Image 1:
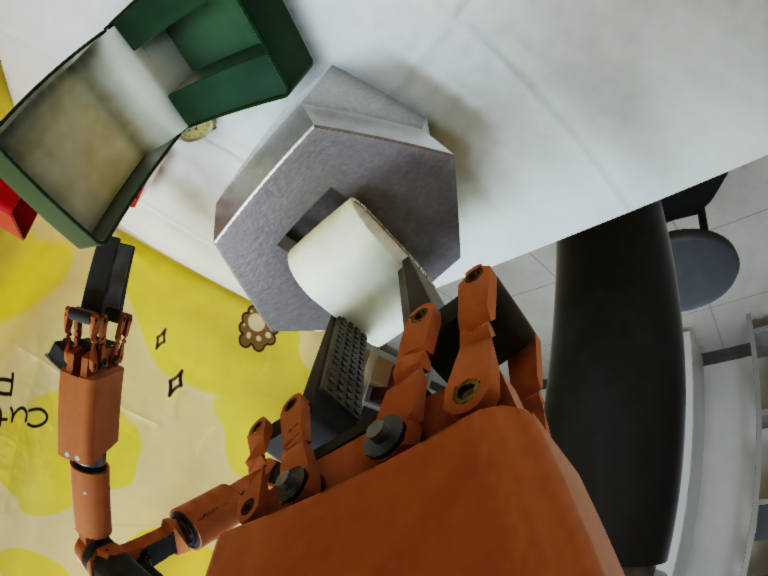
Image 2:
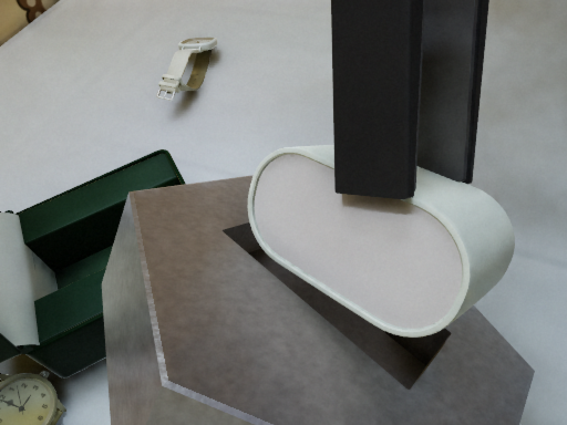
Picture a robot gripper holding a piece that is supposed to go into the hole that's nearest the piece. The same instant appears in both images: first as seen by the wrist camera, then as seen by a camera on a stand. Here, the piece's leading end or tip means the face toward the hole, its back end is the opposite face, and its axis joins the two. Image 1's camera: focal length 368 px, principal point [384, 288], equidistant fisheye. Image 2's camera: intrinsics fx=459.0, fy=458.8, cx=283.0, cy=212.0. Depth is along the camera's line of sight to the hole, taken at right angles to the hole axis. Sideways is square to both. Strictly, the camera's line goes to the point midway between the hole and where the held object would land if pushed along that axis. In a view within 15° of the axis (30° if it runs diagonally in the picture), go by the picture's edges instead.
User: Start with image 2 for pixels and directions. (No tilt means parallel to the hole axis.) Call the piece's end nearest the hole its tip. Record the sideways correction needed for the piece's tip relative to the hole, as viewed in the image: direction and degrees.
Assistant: Left, 11°
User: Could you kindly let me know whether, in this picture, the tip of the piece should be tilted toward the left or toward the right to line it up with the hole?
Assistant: The tip should be tilted toward the left.
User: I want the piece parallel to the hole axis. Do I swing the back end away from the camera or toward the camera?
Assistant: Toward
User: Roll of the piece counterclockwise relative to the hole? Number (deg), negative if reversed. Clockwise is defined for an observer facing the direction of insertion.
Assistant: -5
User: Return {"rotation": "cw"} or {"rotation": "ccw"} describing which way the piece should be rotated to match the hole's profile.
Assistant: {"rotation": "ccw"}
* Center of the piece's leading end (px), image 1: [363, 257]
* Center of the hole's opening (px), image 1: [353, 250]
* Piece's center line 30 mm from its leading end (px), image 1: [372, 288]
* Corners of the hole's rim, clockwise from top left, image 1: [331, 185], [418, 255], [369, 299], [276, 244]
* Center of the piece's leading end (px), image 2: [357, 277]
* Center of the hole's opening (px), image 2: [338, 282]
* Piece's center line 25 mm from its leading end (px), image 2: [380, 210]
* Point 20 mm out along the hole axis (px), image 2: [365, 236]
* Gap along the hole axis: 5.3 mm
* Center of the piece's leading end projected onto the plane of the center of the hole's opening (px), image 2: [350, 289]
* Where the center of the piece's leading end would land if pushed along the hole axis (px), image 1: [360, 251]
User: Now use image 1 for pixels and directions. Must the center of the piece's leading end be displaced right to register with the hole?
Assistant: No
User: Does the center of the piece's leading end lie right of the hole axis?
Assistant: Yes
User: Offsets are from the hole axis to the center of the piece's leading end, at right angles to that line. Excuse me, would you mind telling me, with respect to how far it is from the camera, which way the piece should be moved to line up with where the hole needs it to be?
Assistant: Nearer the camera
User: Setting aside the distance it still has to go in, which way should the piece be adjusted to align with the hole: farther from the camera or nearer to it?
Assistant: Nearer
